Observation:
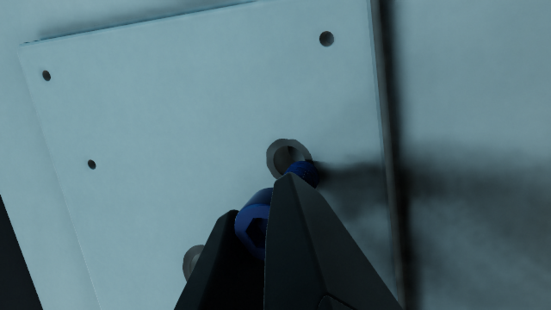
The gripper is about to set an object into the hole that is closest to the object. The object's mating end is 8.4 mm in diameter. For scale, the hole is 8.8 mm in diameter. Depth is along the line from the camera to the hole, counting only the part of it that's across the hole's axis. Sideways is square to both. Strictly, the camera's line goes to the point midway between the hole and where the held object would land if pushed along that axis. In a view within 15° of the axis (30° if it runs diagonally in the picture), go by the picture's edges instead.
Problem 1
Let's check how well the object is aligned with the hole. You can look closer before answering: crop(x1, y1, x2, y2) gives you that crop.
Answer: crop(260, 130, 360, 230)
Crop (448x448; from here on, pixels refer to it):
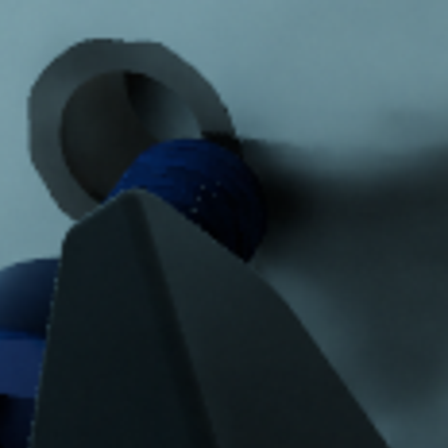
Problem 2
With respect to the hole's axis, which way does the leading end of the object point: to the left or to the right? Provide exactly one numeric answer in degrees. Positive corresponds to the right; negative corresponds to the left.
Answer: -3
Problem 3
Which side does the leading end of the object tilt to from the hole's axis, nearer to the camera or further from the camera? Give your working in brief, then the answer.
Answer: If it were straight, the object would be seen about 31° from end-on
It's seen about 28° from end-on
Its back end leans 31 - 28 = 3° nearer to the camera, so its leading end points further from the camera
=> further
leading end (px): (195, 204)
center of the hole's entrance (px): (131, 144)
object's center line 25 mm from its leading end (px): (39, 419)
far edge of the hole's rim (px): (84, 192)
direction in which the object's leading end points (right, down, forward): [0.33, -0.34, 0.88]
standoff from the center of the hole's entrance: 2.0 mm
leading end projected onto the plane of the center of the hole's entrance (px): (208, 191)
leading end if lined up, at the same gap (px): (117, 157)
